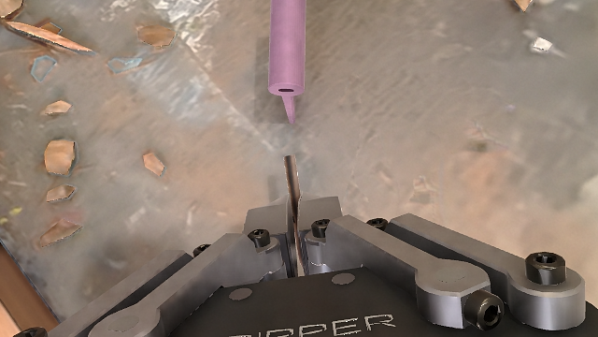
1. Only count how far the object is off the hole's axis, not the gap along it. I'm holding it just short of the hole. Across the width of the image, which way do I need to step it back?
To the left.

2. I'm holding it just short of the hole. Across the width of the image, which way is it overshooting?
To the right.

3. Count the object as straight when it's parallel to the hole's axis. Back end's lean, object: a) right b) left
a

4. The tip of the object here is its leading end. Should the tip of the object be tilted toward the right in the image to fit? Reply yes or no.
yes
